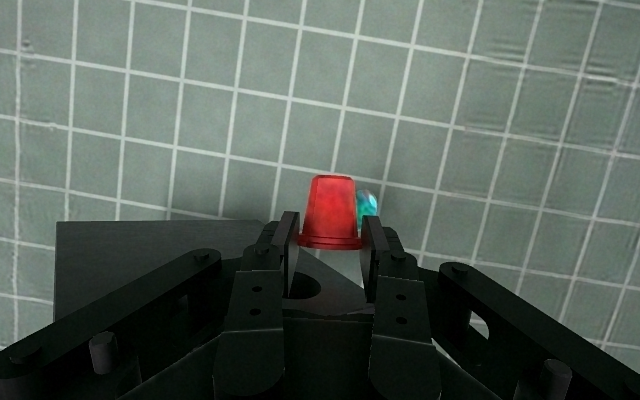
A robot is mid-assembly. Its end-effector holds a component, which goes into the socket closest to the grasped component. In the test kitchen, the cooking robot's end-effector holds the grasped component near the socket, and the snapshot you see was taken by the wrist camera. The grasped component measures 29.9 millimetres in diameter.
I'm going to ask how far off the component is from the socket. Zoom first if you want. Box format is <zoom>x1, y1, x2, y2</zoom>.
<zoom>240, 130, 450, 340</zoom>
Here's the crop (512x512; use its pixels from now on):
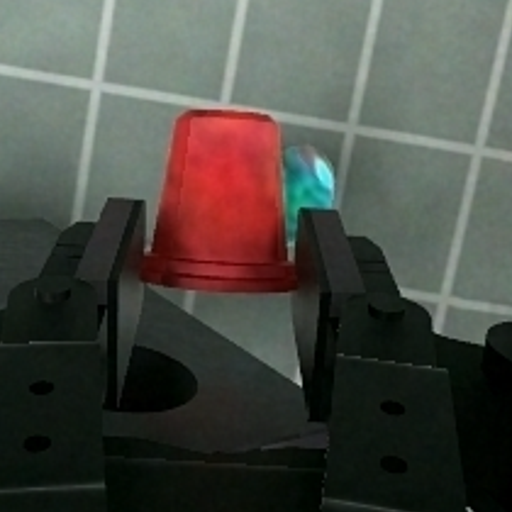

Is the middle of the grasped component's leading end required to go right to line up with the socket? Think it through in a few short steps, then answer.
Leading end at (217, 282), socket at (118, 373)
Gap along the axis ≈ 21.3 mm
Pushed straight in, it lands at (198, 387)
Its miss has a component of 81.3 px right
Scale that way ≈ 5.23 px/mm
Offset = 81.3 / 5.23 = 15.5 mm
Answer: no

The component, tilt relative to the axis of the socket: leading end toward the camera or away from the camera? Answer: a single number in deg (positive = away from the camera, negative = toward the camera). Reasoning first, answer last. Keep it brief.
If it were straight, the component would be seen about 73° from end-on
It's seen about 84° from end-on
Its tail end leans 84 - 73 = 11° away from the camera, so its leading end points toward the camera
Answer: -11

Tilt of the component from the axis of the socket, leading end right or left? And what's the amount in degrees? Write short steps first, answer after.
Leading end at (217, 282)
30 mm back along its center line: (227, 122)
If it were straight, that would be at (245, 124)
The difference has a component of 17.8 px left
At about 5.44 px/mm, that's 17.8 / 5.44 = 3.3 mm
Its tail end leans asin(3.3 / 30) = 6° that way, so its leading end points right
Answer: 6° right

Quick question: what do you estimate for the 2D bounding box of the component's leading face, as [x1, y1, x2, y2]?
[137, 272, 298, 293]

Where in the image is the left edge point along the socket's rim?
(38, 360)

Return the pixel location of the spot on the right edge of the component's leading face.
(297, 287)

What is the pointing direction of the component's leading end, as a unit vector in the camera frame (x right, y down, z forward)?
[-0.06, 1.00, -0.02]

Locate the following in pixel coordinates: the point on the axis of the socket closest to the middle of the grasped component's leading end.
(135, 268)

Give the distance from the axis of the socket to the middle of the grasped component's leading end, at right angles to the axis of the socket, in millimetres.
15.5
